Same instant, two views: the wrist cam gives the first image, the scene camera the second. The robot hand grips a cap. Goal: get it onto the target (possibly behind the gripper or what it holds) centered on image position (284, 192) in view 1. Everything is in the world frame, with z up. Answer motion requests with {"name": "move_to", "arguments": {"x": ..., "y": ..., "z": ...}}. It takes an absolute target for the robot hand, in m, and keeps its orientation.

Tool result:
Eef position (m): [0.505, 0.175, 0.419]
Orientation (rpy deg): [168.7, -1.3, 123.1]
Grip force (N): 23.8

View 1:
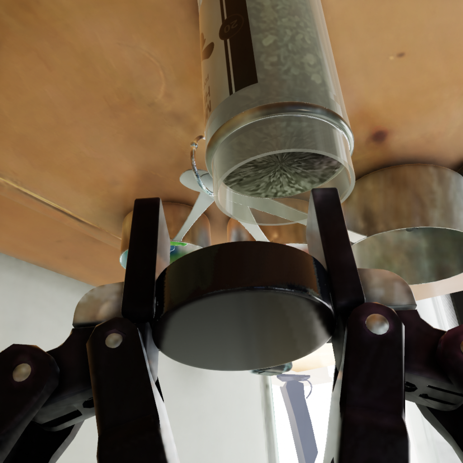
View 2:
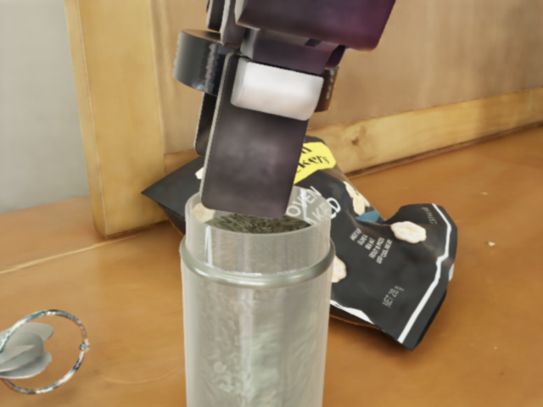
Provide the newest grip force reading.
23.8 N
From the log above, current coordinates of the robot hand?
[0.505, 0.175, 0.419]
